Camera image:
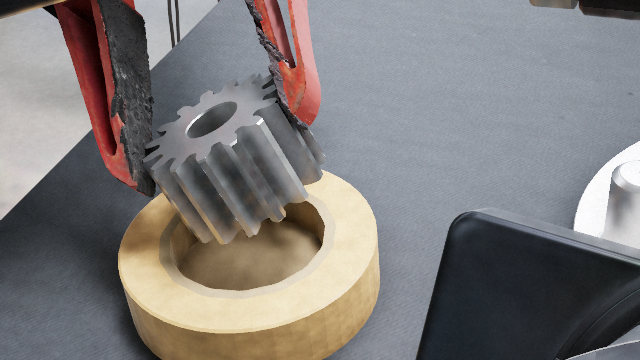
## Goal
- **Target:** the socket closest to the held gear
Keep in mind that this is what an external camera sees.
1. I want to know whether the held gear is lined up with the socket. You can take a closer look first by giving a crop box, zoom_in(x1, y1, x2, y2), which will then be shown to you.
zoom_in(70, 60, 370, 360)
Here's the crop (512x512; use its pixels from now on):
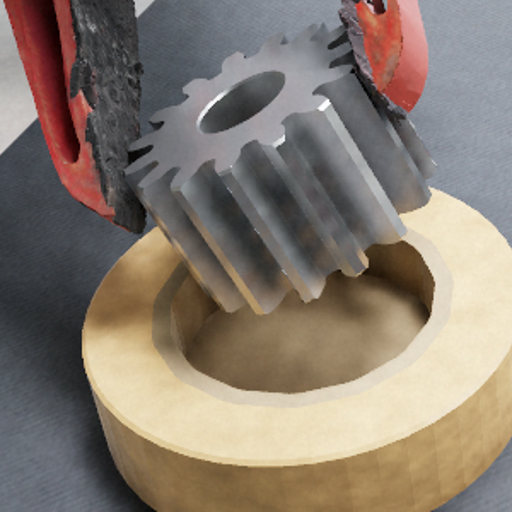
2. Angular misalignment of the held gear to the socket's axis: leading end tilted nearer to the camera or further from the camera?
nearer
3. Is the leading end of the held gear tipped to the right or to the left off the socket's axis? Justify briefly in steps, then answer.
Leading end at (320, 226)
20 mm back along its center line: (257, 128)
If it were straight, that would be at (303, 123)
The difference has a component of 46.3 px to the left
At about 6.52 px/mm, that's 46.3 / 6.52 = 7.1 mm
Its top leans asin(7.1 / 20) = 21° that way, so its leading end points to the right
Answer: right
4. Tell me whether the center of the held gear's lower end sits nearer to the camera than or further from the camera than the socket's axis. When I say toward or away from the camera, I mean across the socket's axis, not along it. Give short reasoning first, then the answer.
Leading end at (320, 226), socket at (302, 299)
Gap along the axis ≈ 11.7 mm
Pushed straight in, it lands at (329, 281)
Its miss has a component of 13.5 px further from the camera
Scale that way ≈ 3.86 px/mm
Offset = 13.5 / 3.86 = 3.5 mm
Answer: further
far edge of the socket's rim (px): (290, 220)
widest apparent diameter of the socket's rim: 269 px
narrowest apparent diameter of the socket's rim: 170 px
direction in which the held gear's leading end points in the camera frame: [0.45, 0.76, 0.47]
